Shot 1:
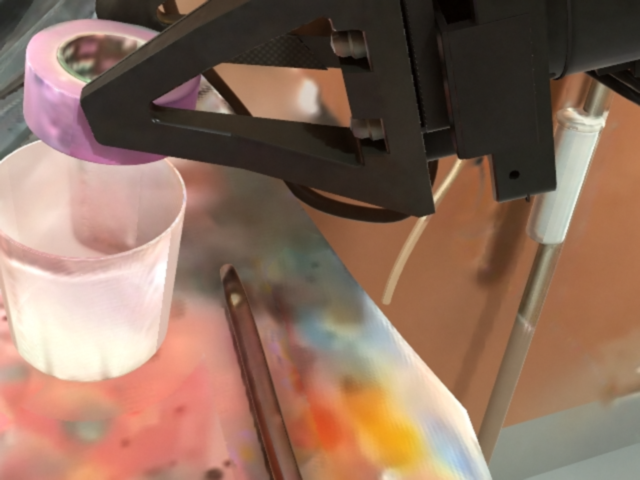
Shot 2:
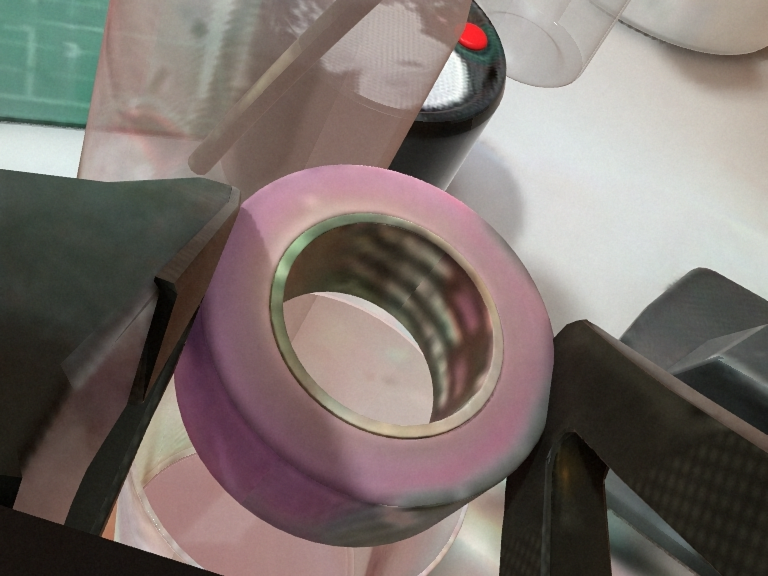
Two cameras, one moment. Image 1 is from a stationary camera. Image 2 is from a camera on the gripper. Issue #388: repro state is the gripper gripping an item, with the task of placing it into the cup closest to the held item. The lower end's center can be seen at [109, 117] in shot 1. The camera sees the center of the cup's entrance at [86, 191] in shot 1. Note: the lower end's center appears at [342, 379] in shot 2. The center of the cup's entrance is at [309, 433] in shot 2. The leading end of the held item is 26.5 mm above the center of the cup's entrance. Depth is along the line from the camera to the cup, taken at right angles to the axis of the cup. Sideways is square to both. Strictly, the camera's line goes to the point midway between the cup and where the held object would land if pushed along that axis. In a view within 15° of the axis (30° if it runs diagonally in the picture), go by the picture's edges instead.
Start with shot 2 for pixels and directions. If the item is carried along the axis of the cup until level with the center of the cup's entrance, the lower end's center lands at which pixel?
[289, 466]

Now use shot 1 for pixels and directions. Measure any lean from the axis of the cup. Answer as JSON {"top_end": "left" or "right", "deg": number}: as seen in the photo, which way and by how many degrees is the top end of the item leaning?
{"top_end": "right", "deg": 6}

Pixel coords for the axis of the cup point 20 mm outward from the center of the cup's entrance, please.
[84, 132]

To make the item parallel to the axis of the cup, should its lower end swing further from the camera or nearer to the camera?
Further

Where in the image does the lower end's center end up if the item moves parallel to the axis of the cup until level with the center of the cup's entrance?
[109, 197]

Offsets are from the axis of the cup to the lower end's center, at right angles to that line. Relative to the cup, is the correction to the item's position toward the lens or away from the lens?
Away from the lens

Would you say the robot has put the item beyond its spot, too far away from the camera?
No

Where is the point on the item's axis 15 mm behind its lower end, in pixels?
[115, 67]

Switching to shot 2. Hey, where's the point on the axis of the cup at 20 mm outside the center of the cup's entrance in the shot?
[349, 368]

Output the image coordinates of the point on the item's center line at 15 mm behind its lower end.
[385, 326]

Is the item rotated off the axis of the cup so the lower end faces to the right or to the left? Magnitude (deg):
Left, 4 deg
